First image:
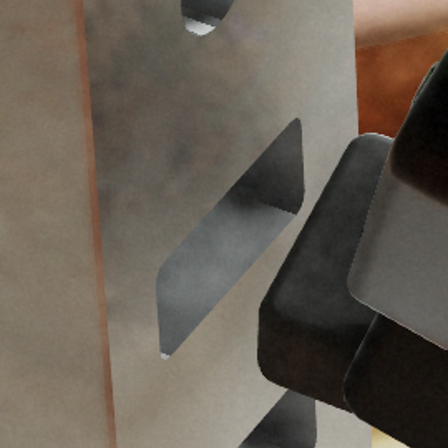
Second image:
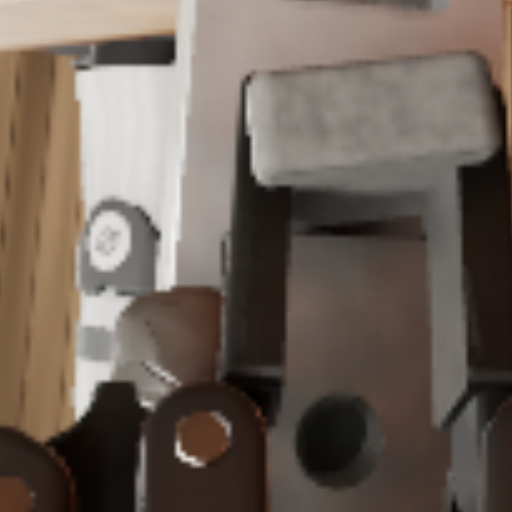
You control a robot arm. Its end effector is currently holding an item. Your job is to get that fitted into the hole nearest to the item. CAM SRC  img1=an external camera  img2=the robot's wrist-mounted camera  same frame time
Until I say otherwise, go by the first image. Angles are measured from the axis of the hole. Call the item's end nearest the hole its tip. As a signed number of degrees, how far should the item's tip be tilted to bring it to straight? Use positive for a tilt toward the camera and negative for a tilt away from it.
-11°
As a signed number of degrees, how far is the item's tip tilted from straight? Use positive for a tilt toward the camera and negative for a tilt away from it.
+11°
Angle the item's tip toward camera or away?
away
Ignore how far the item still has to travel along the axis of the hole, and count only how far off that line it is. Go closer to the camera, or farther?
Closer.
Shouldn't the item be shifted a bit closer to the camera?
Yes
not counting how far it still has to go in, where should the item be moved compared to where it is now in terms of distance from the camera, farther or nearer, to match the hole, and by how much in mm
nearer, 2 mm
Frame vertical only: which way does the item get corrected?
Toward the bottom
